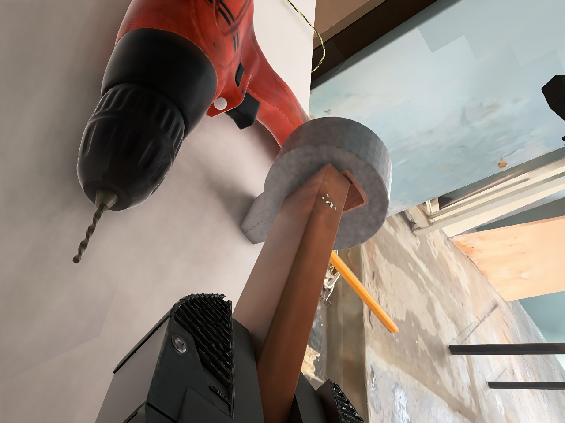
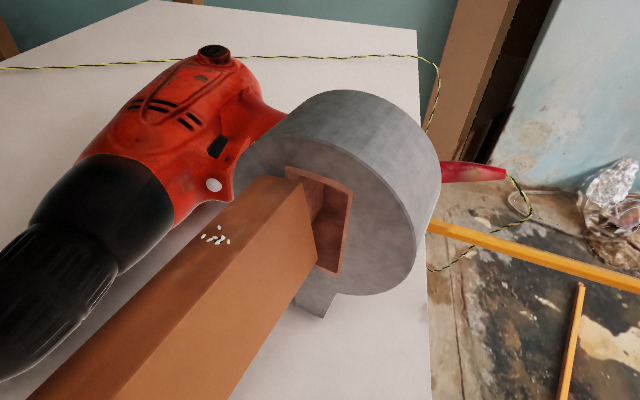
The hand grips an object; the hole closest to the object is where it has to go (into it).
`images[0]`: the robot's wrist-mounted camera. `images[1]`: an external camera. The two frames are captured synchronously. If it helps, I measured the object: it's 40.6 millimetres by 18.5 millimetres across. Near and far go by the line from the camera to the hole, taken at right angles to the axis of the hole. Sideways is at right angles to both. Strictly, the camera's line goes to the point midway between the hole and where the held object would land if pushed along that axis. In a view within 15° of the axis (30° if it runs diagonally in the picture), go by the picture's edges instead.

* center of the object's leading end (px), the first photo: (316, 191)
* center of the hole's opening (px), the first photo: (324, 201)
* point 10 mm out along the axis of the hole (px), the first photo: (321, 210)
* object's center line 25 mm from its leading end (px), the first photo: (307, 214)
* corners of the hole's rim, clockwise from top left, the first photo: (284, 201), (345, 172), (366, 201), (304, 228)
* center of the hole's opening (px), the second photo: (314, 226)
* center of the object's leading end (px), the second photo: (290, 219)
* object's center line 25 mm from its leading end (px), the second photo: (253, 265)
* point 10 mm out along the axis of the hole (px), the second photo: (302, 243)
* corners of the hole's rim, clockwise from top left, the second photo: (288, 170), (349, 192), (337, 274), (288, 252)
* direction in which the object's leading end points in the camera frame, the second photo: [0.45, -0.59, 0.67]
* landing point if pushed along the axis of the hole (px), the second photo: (293, 216)
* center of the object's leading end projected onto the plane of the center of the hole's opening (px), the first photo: (317, 189)
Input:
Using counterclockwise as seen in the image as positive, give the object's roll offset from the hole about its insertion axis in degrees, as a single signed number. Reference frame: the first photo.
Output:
12
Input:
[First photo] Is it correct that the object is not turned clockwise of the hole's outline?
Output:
Yes
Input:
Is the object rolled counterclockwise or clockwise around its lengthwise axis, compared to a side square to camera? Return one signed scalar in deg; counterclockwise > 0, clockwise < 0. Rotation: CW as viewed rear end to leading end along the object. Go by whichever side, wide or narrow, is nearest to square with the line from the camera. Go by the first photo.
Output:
-28
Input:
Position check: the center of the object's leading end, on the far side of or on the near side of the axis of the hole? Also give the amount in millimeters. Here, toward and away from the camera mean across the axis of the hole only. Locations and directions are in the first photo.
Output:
7.2 mm to the near side
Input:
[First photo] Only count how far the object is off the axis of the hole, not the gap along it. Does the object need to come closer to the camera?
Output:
No.
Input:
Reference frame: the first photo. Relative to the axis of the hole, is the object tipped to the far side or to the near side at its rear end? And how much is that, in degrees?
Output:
1° to the far side
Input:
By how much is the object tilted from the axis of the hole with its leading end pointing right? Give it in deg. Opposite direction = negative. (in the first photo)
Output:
1
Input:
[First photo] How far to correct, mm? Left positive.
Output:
-6.6 mm
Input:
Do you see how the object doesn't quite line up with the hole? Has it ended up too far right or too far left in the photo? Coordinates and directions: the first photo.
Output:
It's ended up too far left.
